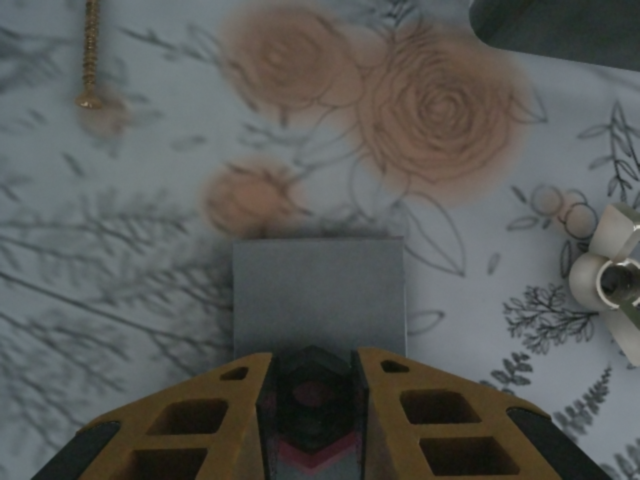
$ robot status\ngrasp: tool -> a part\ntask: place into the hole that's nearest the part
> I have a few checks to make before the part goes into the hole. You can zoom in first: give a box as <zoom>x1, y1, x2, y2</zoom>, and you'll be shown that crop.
<zoom>130, 140, 470, 480</zoom>
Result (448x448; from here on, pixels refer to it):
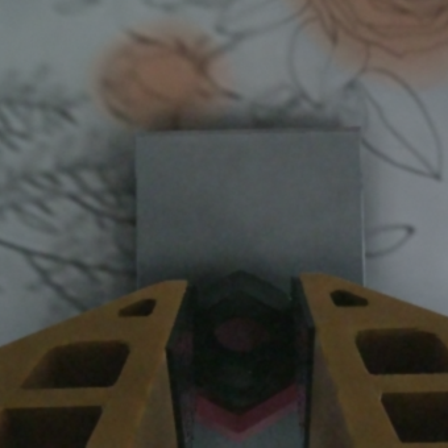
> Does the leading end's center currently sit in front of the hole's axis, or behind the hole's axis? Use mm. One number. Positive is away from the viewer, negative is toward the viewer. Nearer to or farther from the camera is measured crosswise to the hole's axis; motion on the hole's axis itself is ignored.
-8
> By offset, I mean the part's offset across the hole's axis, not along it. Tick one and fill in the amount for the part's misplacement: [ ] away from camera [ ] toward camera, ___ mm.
Toward camera, 8 mm
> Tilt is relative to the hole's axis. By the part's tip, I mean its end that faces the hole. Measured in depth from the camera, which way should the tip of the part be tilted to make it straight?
Away from the camera
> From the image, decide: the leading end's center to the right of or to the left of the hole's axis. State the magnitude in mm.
0 mm
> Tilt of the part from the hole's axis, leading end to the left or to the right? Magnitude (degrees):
left, 1 degree
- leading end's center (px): (241, 321)
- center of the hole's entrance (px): (236, 365)
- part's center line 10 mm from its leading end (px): (240, 349)
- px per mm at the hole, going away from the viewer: 5.6
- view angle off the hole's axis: 22 degrees
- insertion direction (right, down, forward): [0.00, 0.01, 1.00]
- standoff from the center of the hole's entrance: 1 mm
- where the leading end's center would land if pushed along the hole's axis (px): (241, 319)
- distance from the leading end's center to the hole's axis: 8 mm
